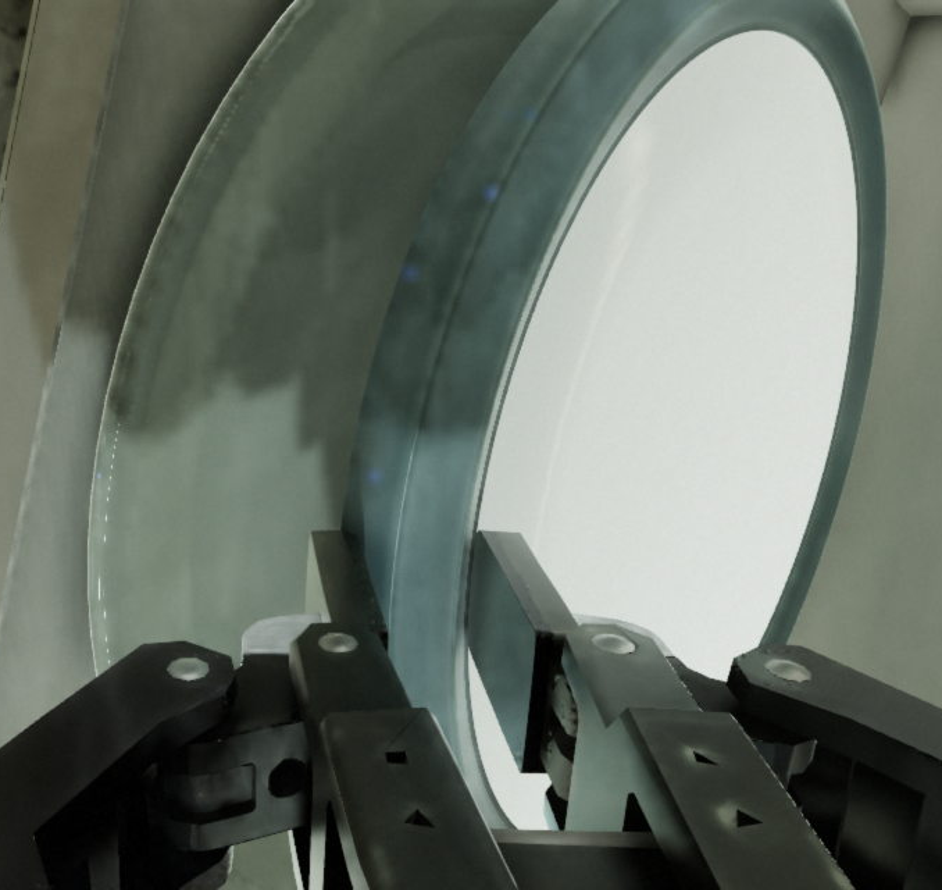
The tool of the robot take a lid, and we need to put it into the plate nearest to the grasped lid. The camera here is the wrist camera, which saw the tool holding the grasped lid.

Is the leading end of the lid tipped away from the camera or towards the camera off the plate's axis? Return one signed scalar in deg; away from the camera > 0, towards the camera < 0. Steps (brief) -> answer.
If it were straight, the lid would be seen about 62° from end-on
It's seen about 67° from end-on
Its back end leans 67 - 62 = 5° away from the camera, so its leading end points towards the camera
So: -5
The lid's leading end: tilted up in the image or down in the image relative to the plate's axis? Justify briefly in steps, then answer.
Leading end at (652, 429)
10 mm back along its center line: (693, 439)
If it were straight, that would be at (691, 441)
The difference has a component of 2.9 px up in the image
At about 4.4 px/mm, that's 2.9 / 4.4 = 0.7 mm
Its back end leans asin(0.7 / 10) = 4° that way, so its leading end points down in the image
So: Down
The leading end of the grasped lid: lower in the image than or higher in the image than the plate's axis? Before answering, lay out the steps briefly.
Leading end at (652, 429), plate at (563, 443)
Gap along the axis ≈ 20.2 mm
Pushed straight in, it lands at (579, 407)
Its miss has a component of 38.4 px up in the image
Scale that way ≈ 4.02 px/mm
Offset = 38.4 / 4.02 = 9.6 mm
So: Higher
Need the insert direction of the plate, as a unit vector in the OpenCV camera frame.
[-0.63, -0.28, 0.72]
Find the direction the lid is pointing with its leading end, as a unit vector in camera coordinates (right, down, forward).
[-0.70, -0.23, 0.68]
